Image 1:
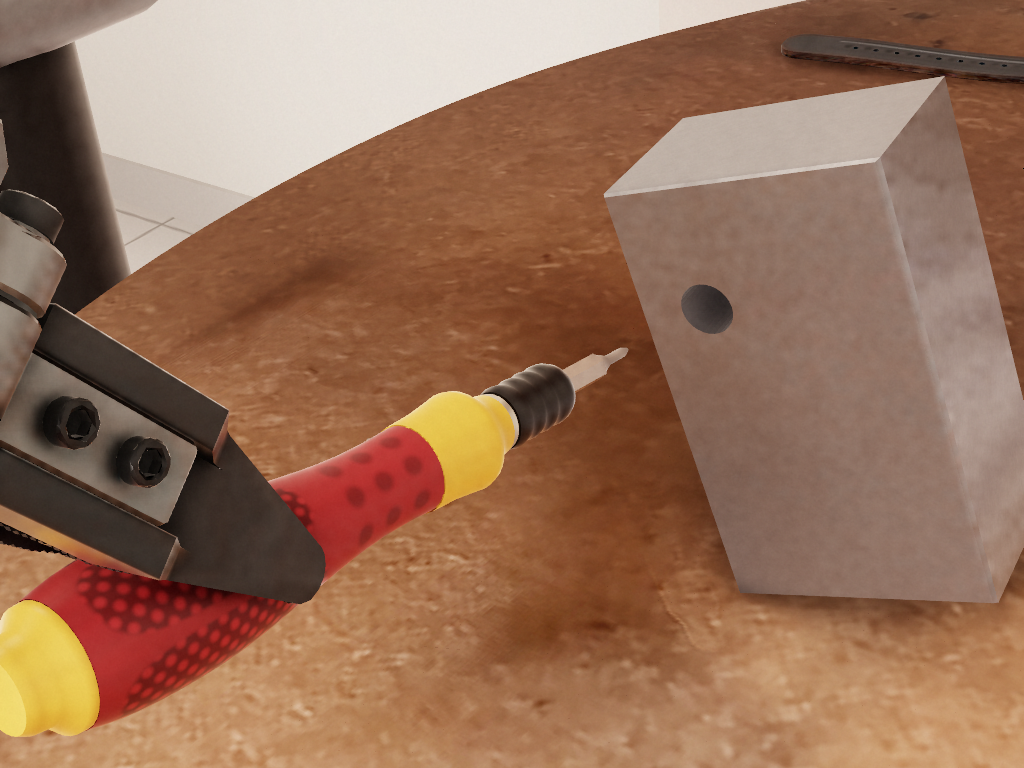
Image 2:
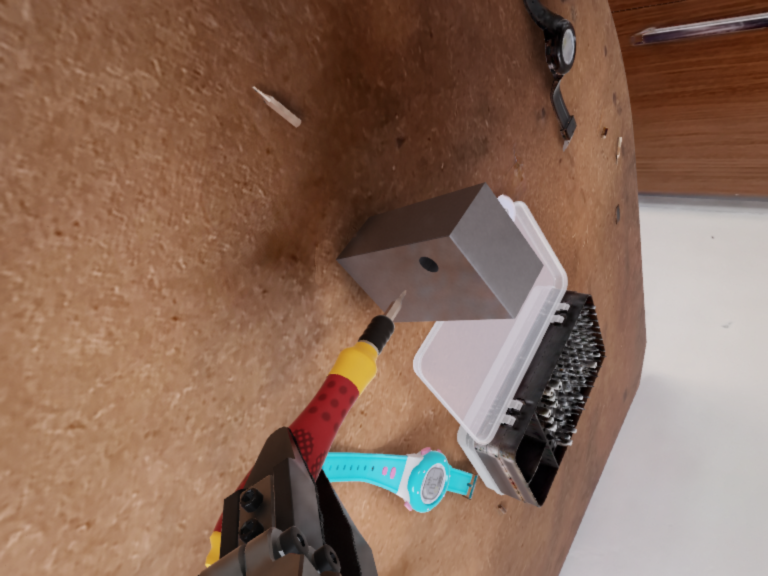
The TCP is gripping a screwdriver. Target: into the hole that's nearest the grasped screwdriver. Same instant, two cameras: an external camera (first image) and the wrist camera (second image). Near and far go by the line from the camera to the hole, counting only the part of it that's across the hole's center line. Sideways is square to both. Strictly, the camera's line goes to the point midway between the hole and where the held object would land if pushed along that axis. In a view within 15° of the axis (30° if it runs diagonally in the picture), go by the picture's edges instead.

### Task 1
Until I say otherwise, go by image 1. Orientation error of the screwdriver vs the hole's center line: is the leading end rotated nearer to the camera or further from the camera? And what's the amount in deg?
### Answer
3 degrees further

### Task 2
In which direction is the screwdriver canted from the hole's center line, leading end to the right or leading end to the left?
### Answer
Right
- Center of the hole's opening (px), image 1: (706, 309)
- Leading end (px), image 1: (627, 349)
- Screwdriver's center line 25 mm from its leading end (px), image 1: (536, 399)
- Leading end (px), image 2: (405, 290)
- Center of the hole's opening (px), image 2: (428, 264)
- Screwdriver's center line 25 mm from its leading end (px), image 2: (379, 330)
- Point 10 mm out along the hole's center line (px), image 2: (417, 280)
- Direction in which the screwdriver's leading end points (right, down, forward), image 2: [0.44, -0.63, 0.64]
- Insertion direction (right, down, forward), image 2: [0.52, -0.73, 0.46]
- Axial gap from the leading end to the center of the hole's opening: 20.7 mm
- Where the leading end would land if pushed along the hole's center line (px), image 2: (429, 256)
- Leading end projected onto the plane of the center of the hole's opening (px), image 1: (678, 291)
